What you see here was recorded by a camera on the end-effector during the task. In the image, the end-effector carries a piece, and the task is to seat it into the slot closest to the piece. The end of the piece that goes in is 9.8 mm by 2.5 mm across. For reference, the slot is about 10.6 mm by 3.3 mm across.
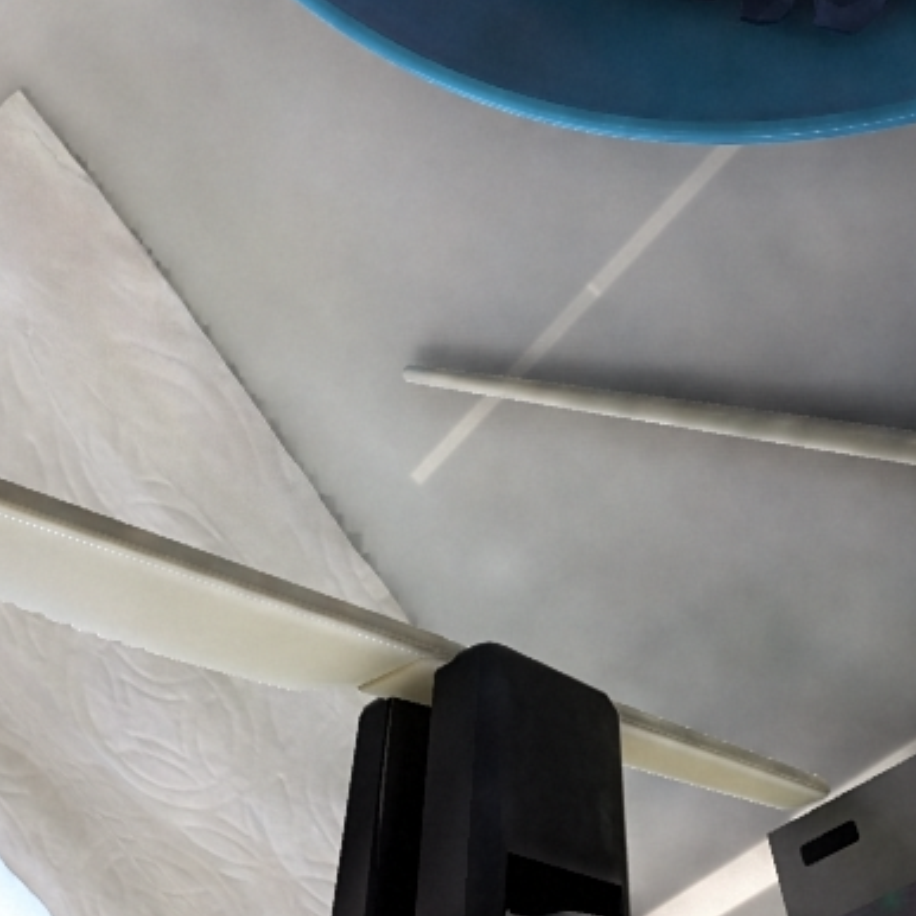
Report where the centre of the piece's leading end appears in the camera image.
(810, 796)

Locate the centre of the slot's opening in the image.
(829, 843)

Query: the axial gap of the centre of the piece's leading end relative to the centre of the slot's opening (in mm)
0.7 mm

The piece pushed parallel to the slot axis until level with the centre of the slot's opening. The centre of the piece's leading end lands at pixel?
(813, 797)

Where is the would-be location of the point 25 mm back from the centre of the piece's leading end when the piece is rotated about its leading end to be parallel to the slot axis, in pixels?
(704, 748)

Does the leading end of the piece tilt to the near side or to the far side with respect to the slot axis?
Far side

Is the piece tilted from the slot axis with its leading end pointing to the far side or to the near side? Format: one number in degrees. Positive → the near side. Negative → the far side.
-7.2

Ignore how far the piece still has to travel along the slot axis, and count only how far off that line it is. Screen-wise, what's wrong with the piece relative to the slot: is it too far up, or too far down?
It's too far up on the screen.

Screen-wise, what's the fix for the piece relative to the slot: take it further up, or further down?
Take it further down on the screen.

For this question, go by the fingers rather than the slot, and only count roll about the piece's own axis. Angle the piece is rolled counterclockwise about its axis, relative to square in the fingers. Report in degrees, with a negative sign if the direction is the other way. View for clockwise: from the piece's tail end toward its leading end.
2.2

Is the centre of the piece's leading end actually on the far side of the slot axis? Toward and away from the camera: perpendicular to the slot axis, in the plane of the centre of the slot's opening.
Yes

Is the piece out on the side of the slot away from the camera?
Yes

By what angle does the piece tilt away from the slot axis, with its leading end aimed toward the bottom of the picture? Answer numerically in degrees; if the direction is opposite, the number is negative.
-3.8

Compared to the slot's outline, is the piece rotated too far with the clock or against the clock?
with

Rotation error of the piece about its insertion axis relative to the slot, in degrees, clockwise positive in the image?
+6.3

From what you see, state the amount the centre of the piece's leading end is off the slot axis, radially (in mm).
7.4 mm

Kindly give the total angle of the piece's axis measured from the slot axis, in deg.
8.1 degrees
